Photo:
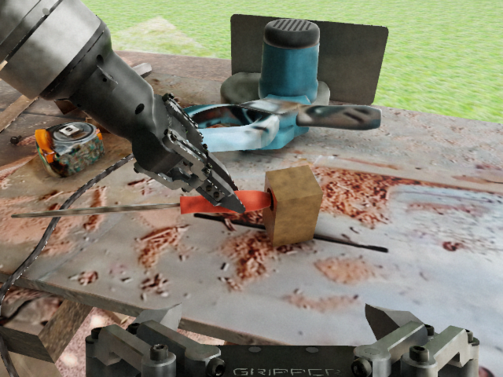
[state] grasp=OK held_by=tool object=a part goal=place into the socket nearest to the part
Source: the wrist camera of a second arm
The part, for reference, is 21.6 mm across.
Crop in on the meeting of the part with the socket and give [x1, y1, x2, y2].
[200, 160, 300, 260]
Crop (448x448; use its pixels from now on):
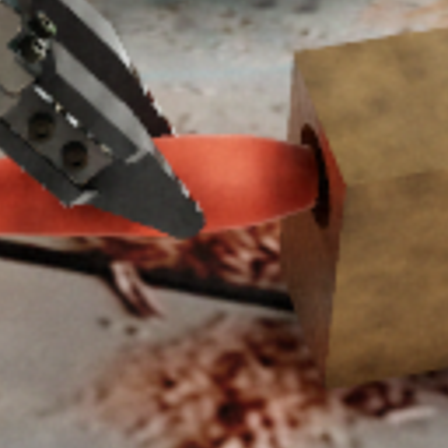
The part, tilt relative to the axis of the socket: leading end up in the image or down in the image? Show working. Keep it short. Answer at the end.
Leading end at [310, 176]
50 mm back along its center line: [89, 190]
If it were straight, that would be at [91, 214]
The difference has a component of 24.1 px up in the image
At about 4.59 px/mm, that's 24.1 / 4.59 = 5.3 mm
Its tail end leans asin(5.3 / 50) = 6° that way, so its leading end points down in the image
Answer: Down
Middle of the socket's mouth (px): [314, 176]
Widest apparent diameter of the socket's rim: 109 px
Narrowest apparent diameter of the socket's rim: 25 px
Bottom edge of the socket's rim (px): [324, 230]
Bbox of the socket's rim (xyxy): [299, 123, 331, 229]
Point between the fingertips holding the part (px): [195, 196]
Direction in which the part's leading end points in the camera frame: [0.98, -0.06, 0.19]
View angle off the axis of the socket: 77 deg
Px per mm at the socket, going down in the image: 4.5
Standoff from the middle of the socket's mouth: 1.2 mm
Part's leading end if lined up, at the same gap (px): [309, 177]
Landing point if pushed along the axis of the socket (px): [315, 175]
